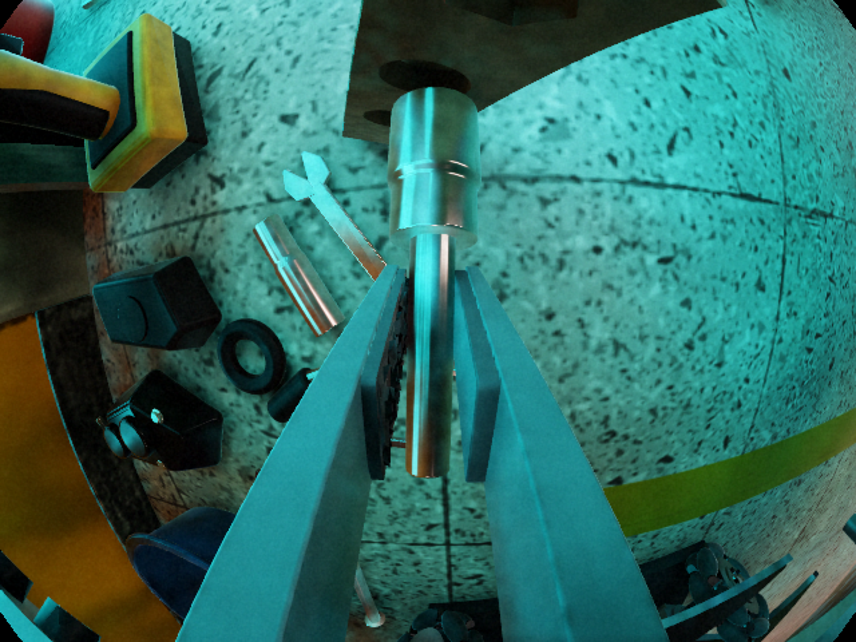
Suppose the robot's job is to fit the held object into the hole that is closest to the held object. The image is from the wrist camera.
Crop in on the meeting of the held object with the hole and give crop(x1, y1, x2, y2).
crop(160, 0, 620, 460)
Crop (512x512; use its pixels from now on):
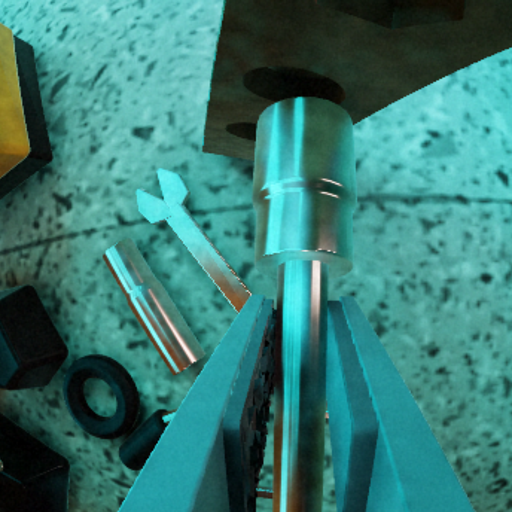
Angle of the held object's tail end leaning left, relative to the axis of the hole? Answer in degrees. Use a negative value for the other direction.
-7
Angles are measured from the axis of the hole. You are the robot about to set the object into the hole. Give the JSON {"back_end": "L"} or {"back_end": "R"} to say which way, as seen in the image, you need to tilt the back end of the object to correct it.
{"back_end": "L"}
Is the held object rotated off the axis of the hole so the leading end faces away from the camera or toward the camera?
away
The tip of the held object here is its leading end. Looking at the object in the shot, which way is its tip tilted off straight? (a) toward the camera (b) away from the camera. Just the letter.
b
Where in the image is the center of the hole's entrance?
(293, 88)
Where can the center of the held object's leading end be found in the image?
(305, 126)
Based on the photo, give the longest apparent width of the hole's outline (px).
106
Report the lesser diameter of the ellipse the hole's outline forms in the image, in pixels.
38
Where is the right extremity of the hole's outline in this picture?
(345, 98)
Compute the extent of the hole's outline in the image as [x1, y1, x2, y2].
[241, 66, 346, 107]
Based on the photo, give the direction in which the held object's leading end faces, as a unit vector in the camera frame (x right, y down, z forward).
[0.01, -1.00, 0.09]
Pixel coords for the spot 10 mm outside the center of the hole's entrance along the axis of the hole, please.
(287, 121)
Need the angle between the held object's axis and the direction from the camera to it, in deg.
51
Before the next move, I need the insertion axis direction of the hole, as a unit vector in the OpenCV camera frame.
[0.17, -0.95, -0.27]
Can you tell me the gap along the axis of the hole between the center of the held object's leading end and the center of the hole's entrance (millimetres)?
10
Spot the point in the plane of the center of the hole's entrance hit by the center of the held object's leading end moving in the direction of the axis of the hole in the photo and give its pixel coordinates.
(311, 95)
